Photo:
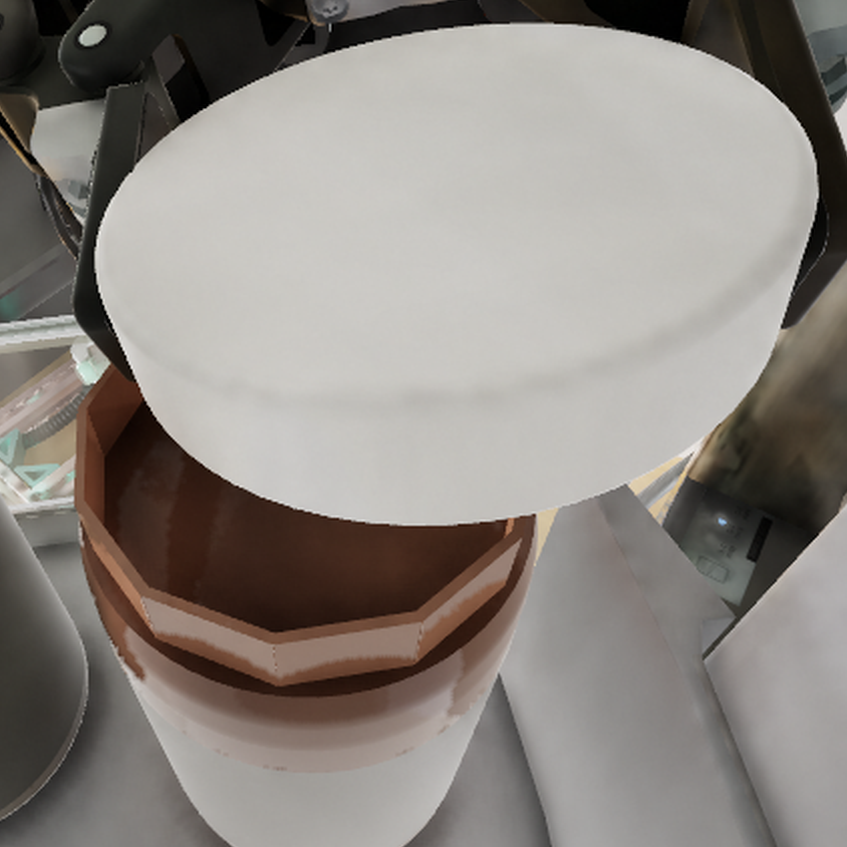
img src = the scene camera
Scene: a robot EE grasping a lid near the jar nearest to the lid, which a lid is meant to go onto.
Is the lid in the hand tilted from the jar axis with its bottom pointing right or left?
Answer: right
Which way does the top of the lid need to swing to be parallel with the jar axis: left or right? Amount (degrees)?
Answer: 9° right
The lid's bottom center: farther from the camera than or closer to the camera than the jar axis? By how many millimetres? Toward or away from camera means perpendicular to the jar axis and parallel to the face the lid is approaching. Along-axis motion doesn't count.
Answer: 4.9 mm farther
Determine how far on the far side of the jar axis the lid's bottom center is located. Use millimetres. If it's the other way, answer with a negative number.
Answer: 4.9
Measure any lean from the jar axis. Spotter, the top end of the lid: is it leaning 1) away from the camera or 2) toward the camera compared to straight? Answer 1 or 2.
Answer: 1
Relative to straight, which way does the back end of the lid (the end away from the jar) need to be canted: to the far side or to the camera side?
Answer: Camera side
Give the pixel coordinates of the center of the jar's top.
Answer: (298, 419)
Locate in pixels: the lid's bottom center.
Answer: (420, 276)
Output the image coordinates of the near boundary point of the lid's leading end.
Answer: (432, 529)
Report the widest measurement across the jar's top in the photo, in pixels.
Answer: 466
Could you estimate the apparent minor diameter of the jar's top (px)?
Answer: 365
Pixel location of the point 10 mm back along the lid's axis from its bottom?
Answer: (414, 206)
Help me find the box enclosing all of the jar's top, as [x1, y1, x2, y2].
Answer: [73, 274, 539, 642]
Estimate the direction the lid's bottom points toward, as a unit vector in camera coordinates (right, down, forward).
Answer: [0.23, 0.70, 0.68]
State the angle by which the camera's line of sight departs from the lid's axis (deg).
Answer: 53
